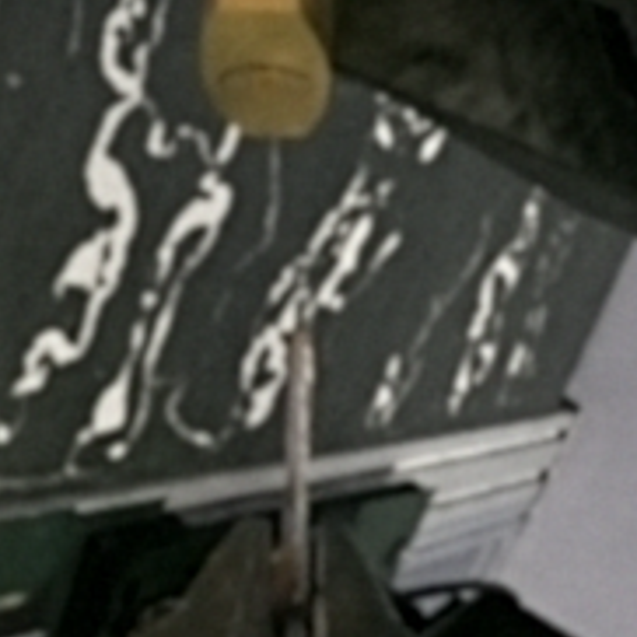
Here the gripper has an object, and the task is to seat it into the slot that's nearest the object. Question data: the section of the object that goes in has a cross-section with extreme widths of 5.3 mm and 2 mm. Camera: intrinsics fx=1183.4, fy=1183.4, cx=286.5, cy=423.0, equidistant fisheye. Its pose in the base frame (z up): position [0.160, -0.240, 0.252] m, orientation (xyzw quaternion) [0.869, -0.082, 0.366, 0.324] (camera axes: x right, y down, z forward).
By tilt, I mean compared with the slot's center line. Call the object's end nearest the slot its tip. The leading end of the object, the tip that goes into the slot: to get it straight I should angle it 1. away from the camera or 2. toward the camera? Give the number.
1

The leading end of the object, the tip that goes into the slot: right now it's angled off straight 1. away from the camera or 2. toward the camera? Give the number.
2

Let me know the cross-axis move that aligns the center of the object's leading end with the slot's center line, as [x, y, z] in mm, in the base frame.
[-3.0, -1.7, -5.3]

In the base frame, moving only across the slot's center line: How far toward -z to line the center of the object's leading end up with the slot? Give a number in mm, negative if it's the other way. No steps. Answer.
+5.3

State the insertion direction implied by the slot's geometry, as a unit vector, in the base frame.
[0.44, 0.75, -0.49]

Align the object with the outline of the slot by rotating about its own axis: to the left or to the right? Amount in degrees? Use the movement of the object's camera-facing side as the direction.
Unclear from this view: probably between 9° left and 28° right. I'd look again from closer, or from another side.

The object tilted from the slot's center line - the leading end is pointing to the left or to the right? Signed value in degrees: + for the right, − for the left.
0

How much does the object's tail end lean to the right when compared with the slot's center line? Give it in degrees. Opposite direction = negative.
0

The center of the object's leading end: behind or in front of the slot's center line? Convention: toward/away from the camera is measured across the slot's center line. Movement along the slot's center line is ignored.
in front

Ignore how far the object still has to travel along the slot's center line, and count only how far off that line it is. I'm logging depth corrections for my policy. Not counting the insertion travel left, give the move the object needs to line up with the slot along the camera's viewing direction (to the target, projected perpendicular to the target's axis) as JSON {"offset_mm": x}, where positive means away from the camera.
{"offset_mm": 2.2}

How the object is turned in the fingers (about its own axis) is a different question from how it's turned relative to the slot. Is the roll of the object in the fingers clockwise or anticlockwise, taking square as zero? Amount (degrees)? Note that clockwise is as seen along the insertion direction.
Unclear from this view: probably between 11° clockwise and 26° anticlockwise. A closer look or another angle would help.

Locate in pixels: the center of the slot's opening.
(266, 84)

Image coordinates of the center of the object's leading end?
(302, 332)

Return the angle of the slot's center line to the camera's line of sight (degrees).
71

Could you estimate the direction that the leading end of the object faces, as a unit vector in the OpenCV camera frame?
[0.04, -1.00, -0.08]

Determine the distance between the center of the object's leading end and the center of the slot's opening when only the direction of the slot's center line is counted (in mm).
31.4

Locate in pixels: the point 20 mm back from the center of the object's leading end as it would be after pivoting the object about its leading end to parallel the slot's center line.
(293, 500)

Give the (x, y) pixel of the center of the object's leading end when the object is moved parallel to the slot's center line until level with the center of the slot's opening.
(314, 81)
